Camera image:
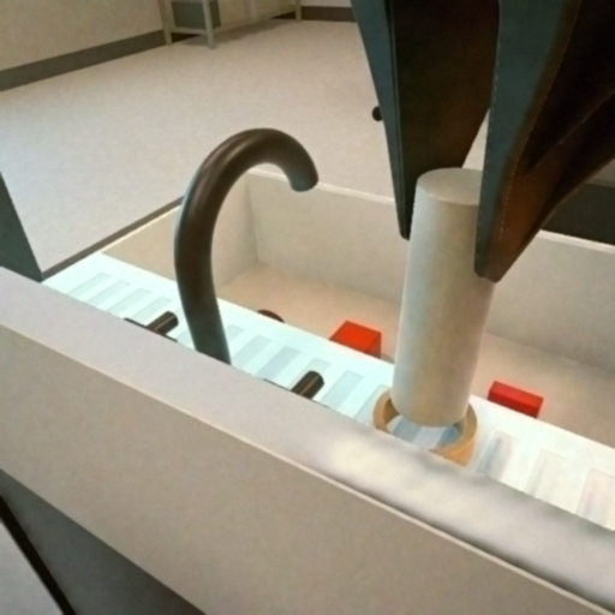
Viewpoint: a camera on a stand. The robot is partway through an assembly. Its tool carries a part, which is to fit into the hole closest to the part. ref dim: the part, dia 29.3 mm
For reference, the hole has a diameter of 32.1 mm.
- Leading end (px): [428, 400]
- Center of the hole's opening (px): [424, 415]
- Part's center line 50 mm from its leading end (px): [447, 292]
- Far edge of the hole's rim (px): [427, 387]
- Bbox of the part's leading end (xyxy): [390, 375, 467, 428]
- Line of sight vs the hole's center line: 43°
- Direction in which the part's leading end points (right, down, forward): [-0.01, 0.83, 0.56]
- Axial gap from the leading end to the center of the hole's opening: 7 mm
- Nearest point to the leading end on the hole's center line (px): [425, 402]
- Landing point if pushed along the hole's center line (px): [427, 413]
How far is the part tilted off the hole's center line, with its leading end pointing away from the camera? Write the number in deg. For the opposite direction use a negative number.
-3
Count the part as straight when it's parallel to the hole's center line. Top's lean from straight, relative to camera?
3° away from the camera.
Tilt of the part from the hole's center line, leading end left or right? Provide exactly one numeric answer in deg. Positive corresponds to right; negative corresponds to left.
-3
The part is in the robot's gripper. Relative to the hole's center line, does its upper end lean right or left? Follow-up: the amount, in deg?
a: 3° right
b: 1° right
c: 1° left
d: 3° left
a
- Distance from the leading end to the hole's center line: 2 mm
